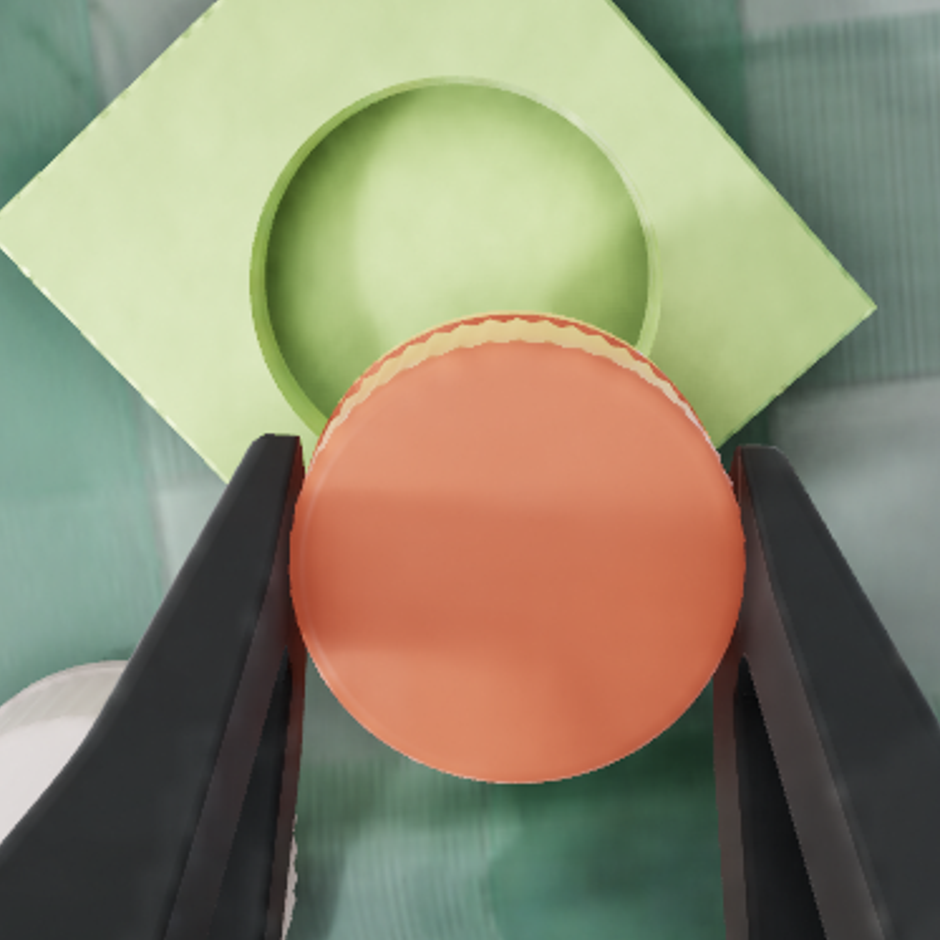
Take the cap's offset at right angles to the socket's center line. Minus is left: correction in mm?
-4.6 mm
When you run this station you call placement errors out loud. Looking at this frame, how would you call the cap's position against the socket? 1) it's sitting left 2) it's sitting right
2
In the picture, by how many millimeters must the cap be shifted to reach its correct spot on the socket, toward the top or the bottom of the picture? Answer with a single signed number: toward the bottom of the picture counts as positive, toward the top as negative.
-17.5 mm
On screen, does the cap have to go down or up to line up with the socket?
Up
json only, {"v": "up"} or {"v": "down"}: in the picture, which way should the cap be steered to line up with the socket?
{"v": "up"}
